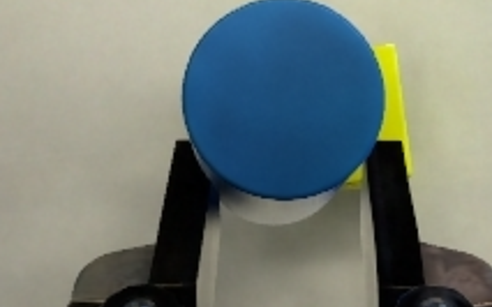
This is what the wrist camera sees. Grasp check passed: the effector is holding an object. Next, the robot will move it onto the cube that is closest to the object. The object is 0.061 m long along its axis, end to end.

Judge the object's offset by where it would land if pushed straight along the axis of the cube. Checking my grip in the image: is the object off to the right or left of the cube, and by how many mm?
Left, 13.5 mm
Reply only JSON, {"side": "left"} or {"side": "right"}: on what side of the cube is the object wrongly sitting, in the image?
{"side": "left"}
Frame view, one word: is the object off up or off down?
down
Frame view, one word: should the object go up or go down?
up
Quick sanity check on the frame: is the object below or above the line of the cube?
Below
